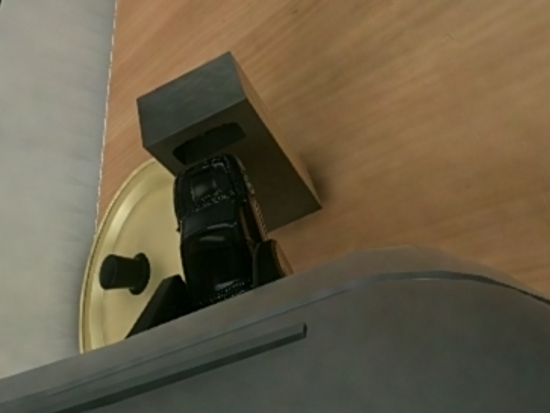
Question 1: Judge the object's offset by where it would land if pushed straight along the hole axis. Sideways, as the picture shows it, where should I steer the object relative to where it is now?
Further right
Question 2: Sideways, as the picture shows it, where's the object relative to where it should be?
Too far left
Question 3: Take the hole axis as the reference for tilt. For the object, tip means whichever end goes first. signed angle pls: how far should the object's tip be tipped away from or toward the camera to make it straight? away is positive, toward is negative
+8°
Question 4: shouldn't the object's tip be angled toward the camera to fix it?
no
